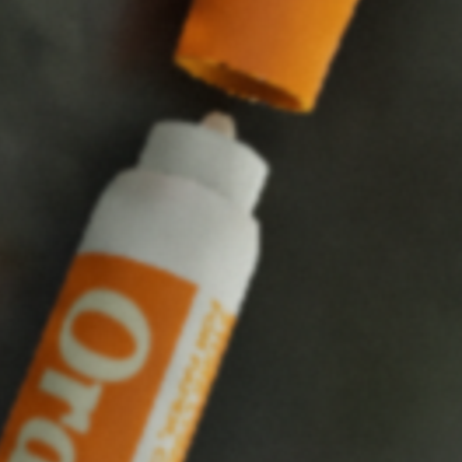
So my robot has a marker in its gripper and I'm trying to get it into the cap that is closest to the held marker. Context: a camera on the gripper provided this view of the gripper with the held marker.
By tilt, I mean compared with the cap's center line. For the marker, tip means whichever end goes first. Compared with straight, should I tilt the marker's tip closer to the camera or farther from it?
Closer to the camera.
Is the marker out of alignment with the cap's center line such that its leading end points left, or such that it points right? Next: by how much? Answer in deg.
1° right
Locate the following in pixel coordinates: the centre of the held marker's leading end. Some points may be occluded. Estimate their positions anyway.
[223, 115]
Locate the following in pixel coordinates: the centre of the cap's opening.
[242, 83]
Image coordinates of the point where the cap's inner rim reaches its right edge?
[304, 106]
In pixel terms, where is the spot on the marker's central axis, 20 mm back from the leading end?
[154, 293]
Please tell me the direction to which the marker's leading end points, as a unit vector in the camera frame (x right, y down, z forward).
[0.34, -0.89, 0.31]
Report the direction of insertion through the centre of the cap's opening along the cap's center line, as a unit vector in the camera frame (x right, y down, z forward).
[0.34, -0.93, 0.11]
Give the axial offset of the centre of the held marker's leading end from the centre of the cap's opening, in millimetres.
4
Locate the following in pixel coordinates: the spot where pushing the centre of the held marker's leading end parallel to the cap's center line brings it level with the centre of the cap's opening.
[236, 80]
